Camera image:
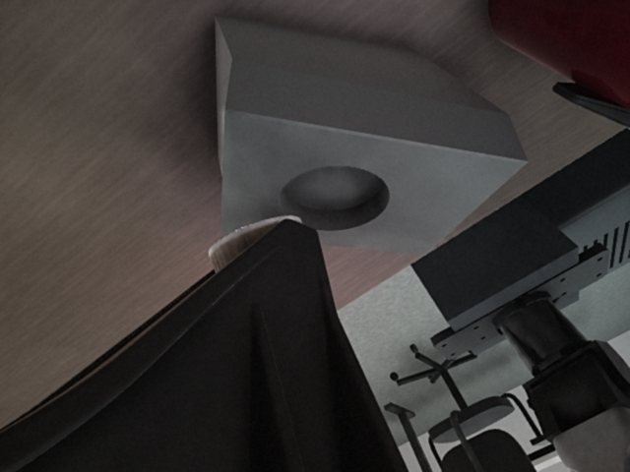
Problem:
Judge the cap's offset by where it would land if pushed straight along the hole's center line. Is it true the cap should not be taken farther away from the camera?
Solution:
Yes

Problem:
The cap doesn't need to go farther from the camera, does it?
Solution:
No, it doesn't.

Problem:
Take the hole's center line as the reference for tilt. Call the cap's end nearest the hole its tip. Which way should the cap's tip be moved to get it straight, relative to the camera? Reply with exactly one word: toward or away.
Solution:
away

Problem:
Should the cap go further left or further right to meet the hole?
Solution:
right

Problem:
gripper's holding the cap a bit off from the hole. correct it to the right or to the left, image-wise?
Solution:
to the right

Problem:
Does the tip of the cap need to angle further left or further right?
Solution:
Further right
